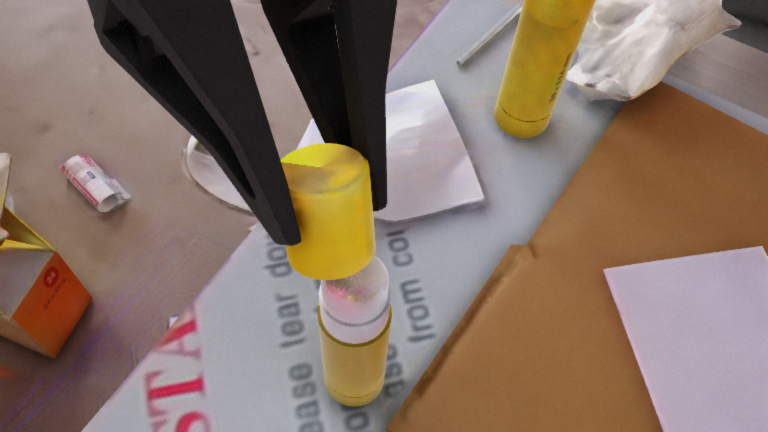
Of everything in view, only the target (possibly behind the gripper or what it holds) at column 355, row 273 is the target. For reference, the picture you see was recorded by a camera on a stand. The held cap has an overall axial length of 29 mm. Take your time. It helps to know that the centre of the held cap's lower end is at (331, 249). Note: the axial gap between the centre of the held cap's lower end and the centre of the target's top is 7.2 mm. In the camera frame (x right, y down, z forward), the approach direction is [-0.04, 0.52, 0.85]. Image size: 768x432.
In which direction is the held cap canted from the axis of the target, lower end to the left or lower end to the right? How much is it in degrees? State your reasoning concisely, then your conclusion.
Lower end at (331, 249)
20 mm back along its center line: (324, 194)
If it were straight, that would be at (329, 213)
The difference has a component of 5.8 px to the left
At about 3.71 px/mm, that's 5.8 / 3.71 = 1.6 mm
Its back end leans asin(1.6 / 20) = 5° that way, so its lower end points to the right
Answer: right, 5°

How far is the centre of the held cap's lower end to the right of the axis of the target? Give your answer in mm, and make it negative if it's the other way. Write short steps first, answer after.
Lower end at (331, 249), target at (355, 273)
Gap along the axis ≈ 7.2 mm
Pushed straight on, it lands at (332, 261)
Its miss has a component of 22.9 px to the left
Scale that way ≈ 3.34 px/mm
Offset = 22.9 / 3.34 = 6.9 mm
Answer: -6.9

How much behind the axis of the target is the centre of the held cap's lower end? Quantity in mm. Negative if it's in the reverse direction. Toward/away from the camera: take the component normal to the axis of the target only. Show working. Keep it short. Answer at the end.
Lower end at (331, 249), target at (355, 273)
Gap along the axis ≈ 7.2 mm
Pushed straight on, it lands at (332, 261)
Its miss has a component of 12.5 px away from the viewer
Scale that way ≈ 2.98 px/mm
Offset = 12.5 / 2.98 = 4.2 mm
Answer: 4.2

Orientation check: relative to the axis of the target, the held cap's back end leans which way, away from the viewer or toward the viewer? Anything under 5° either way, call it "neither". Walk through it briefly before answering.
If it were straight, the held cap would be seen about 29° from end-on
It's seen about 49° from end-on
Its back end leans 49 - 29 = 20° away from the viewer, so its lower end points toward the viewer
Answer: away
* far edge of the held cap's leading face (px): (332, 221)
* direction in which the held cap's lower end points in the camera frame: [0.05, 0.78, 0.62]
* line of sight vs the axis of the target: 27°
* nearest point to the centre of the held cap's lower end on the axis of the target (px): (355, 261)
